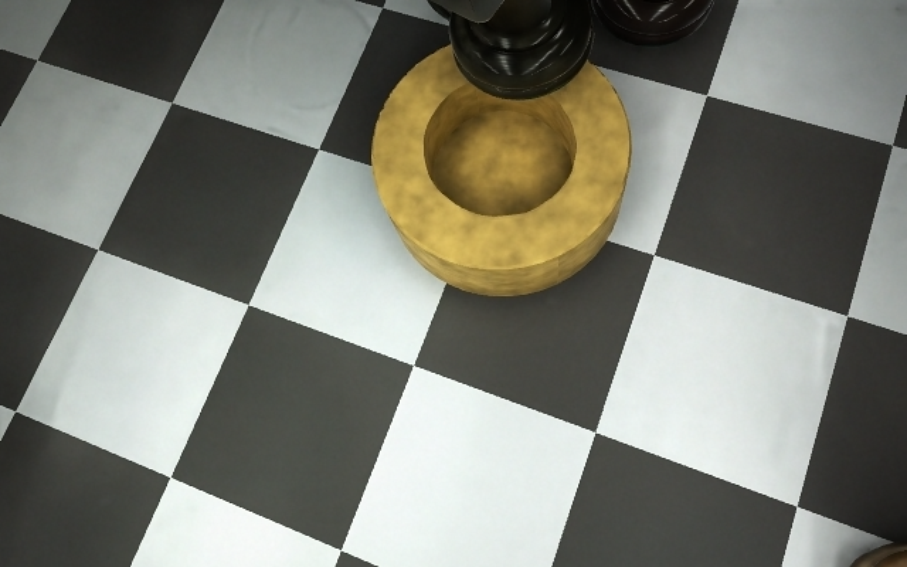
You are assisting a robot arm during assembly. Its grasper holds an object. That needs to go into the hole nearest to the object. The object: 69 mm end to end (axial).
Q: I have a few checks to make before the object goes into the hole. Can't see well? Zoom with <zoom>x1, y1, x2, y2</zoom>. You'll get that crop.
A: <zoom>370, 0, 750, 380</zoom>
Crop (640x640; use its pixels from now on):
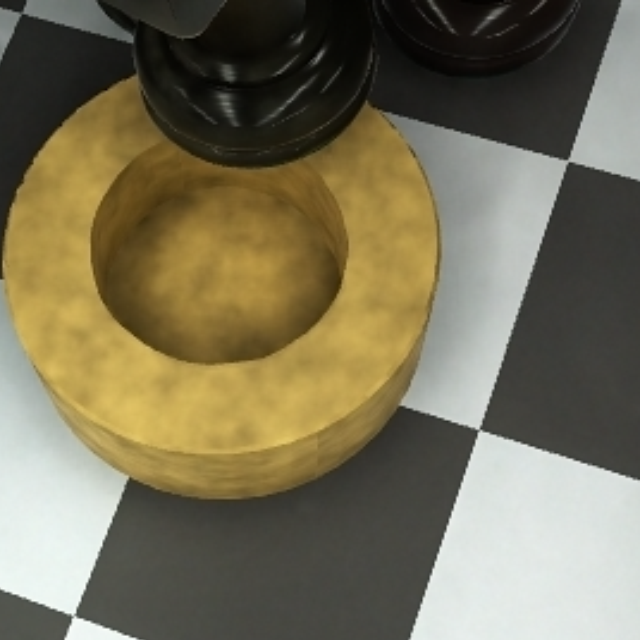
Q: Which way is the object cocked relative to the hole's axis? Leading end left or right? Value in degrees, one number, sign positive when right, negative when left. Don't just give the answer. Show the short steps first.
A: Leading end at [258, 69]
10 mm back along its center line: [247, 15]
If it were straight, that would be at [255, 18]
The difference has a component of 7.6 px left
At about 8.9 px/mm, that's 7.6 / 8.9 = 0.9 mm
Its rear end leans asin(0.9 / 10) = 5° that way, so its leading end points right
Final answer: 5
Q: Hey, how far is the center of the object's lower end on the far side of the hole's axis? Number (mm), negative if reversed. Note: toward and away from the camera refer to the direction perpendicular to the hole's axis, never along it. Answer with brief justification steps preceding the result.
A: Leading end at [258, 69], hole at [217, 243]
Gap along the axis ≈ 2.1 mm
Pushed straight in, it lands at [258, 79]
Its miss has a component of 159.2 px to the far side
Scale that way ≈ 7.45 px/mm
Offset = 159.2 / 7.45 = 21.4 mm
Final answer: 21.4
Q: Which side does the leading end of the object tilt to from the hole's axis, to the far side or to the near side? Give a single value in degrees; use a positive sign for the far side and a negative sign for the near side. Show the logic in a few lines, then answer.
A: If it were straight, the object would be seen about 33° from end-on
It's seen about 36° from end-on
Its rear end leans 36 - 33 = 3° to the far side, so its leading end points to the near side
Final answer: -3
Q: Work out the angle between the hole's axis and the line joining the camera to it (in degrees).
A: 27
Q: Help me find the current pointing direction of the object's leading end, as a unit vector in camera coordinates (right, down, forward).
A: [0.20, 0.33, 0.92]
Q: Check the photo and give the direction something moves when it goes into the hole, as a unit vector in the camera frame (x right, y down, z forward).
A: [0.11, 0.28, 0.95]
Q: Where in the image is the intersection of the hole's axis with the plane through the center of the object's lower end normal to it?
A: [216, 235]
